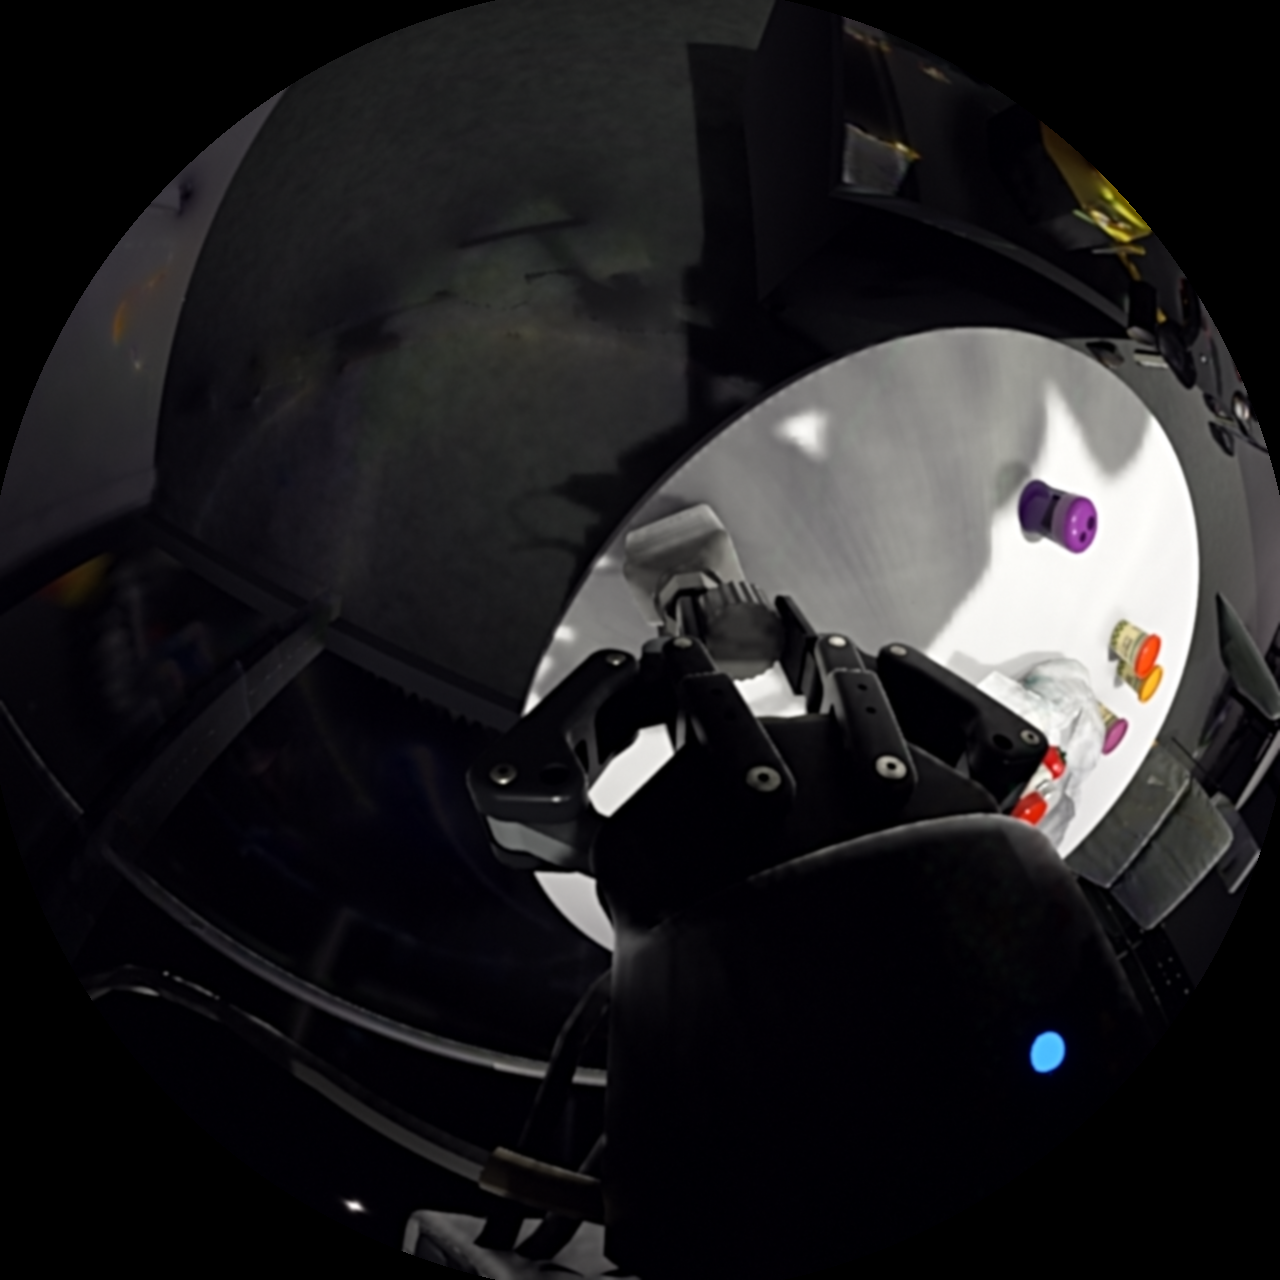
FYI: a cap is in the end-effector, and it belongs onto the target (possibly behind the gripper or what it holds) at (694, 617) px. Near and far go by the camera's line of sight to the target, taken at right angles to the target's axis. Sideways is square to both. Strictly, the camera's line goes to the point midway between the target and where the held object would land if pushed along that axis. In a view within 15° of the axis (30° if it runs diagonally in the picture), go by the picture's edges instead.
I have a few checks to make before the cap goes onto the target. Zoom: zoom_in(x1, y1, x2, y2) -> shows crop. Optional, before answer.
zoom_in(620, 500, 830, 710)
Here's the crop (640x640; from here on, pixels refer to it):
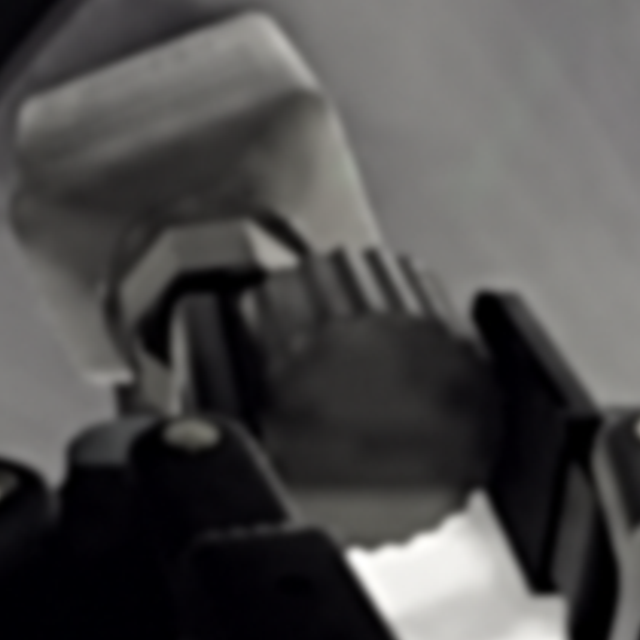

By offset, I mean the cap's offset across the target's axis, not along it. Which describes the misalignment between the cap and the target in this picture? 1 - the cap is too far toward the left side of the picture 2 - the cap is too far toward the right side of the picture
2

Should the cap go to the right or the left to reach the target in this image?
The left

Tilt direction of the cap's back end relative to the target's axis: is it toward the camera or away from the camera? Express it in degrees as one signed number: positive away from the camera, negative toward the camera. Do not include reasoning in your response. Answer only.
0
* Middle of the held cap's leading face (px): (344, 367)
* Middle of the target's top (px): (227, 357)
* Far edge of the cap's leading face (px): (377, 474)
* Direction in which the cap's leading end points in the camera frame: [0.01, -0.47, 0.88]

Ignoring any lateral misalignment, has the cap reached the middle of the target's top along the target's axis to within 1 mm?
No
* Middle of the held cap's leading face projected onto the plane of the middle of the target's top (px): (332, 338)
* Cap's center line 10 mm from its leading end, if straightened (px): (359, 403)
